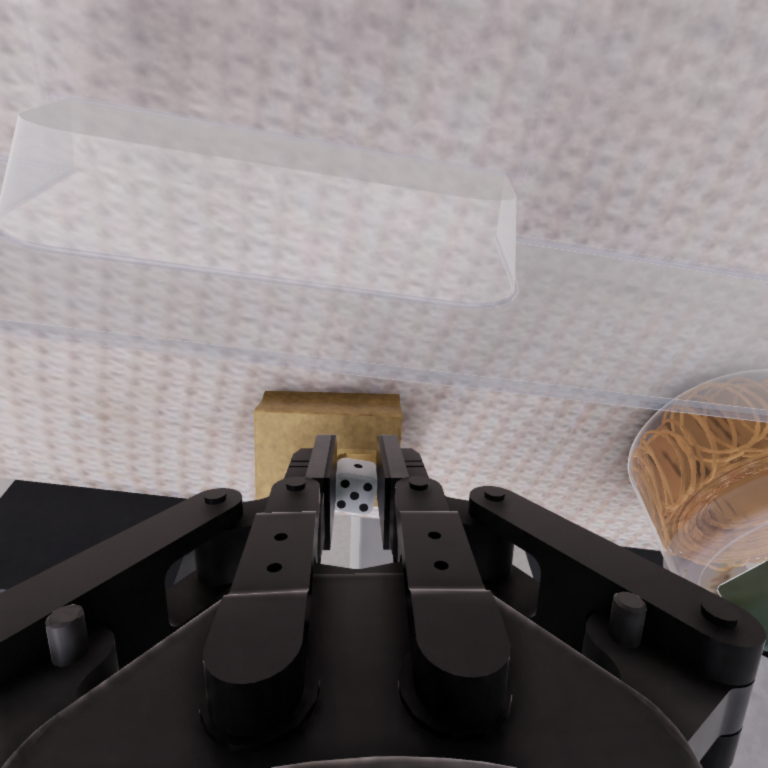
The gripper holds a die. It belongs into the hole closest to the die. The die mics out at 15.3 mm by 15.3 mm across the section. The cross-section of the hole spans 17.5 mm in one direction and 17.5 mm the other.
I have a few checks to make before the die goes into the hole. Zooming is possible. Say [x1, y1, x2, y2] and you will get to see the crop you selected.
[300, 390, 420, 510]
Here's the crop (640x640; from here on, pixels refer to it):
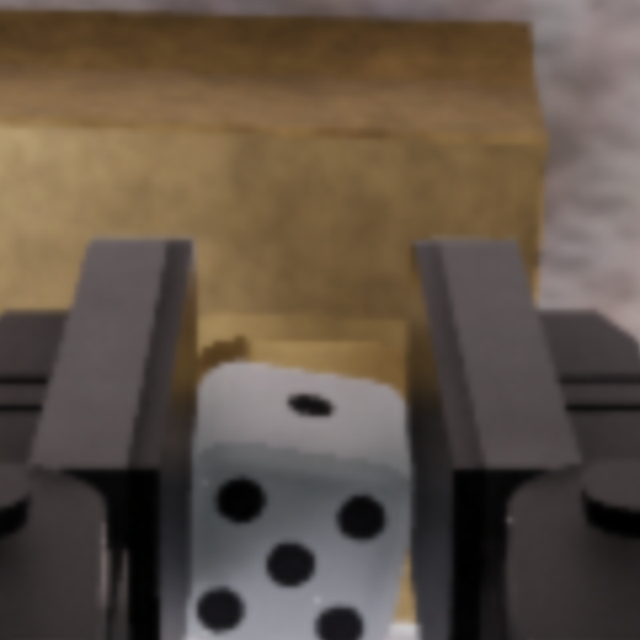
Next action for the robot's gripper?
Turn the die 8.2 degrees counterclockwise, as seen from its back end. Move the die 5.5 mm farther from the camera. Then guide it straight in.
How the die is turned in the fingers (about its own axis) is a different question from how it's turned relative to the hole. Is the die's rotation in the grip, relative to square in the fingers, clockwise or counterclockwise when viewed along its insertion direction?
Clockwise
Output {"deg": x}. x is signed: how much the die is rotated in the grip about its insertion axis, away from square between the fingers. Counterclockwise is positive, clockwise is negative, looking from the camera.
{"deg": -9.7}
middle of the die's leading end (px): [291, 458]
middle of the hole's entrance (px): [301, 447]
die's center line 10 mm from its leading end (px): [290, 525]
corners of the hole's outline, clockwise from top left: [189, 336], [421, 343], [411, 555], [183, 548]
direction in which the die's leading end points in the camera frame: [-0.06, -0.25, 0.97]
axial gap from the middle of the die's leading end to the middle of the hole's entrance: 13.7 mm
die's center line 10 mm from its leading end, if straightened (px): [286, 524]
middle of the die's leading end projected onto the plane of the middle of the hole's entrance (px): [297, 379]
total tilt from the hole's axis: 1.7 degrees
